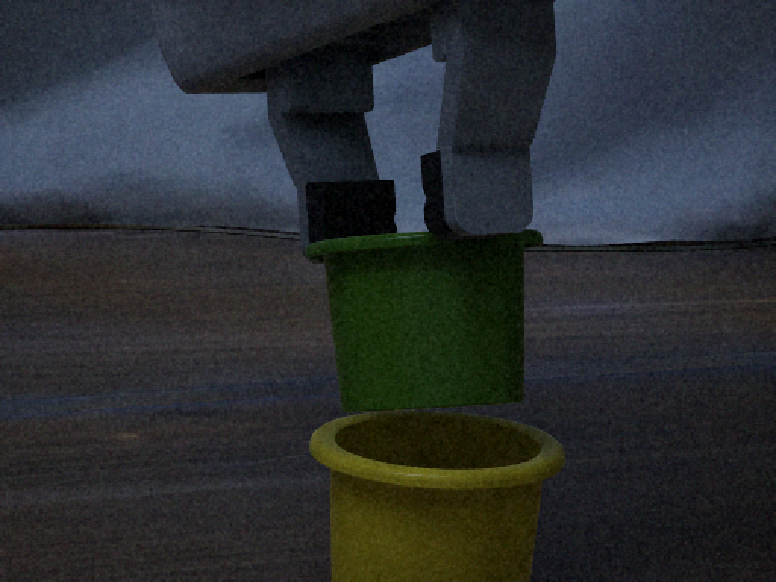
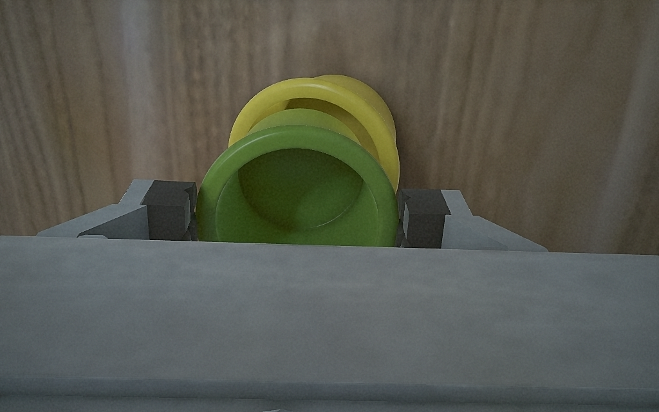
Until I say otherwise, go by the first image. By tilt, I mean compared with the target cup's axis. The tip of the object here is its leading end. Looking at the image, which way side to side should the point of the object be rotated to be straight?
Left

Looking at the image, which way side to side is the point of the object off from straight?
Right

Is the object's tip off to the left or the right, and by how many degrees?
The right, 6°

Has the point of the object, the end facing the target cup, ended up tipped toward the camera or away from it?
Toward the camera

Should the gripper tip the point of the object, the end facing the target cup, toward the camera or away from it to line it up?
Away from it

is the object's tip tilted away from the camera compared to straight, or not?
no

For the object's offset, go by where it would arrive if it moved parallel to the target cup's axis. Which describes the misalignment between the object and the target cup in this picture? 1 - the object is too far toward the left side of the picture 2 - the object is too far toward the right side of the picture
1

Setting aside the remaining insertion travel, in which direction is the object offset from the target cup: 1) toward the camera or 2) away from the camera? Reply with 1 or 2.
1
